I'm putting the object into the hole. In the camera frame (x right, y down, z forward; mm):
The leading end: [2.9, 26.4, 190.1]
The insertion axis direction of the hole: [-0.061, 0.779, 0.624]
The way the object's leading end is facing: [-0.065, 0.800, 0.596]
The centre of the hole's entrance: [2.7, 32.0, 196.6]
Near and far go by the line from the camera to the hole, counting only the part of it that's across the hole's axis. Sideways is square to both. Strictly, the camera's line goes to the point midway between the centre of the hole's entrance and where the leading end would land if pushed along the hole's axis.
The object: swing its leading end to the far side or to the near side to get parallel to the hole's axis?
Far side
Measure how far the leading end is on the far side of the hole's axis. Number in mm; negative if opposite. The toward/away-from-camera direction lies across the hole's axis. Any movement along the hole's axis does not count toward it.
-1.6
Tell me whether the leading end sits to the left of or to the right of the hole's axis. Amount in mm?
0.1 mm left
